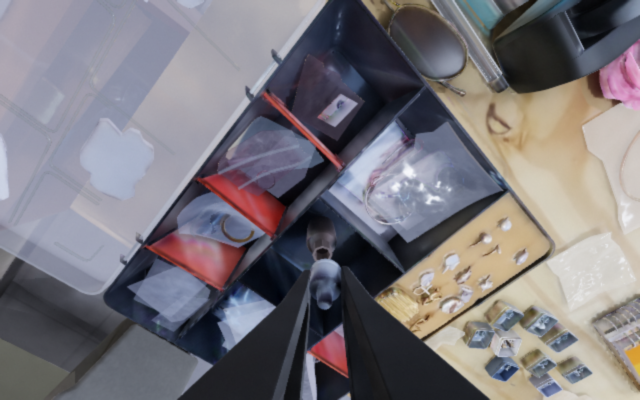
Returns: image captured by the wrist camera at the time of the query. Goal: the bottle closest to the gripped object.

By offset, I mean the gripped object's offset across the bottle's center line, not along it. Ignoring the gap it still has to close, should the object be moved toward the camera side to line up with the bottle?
No

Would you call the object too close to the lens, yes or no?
Yes

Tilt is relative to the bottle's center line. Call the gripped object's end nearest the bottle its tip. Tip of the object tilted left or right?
Right

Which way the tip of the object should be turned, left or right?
It should be turned to the left.

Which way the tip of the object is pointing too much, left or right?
It points too much to the right.

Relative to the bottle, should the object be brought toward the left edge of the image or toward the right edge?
It should be brought toward the left edge.

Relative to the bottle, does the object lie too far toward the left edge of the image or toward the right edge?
It lies too far toward the right edge.

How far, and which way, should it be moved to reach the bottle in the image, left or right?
1.8 mm left
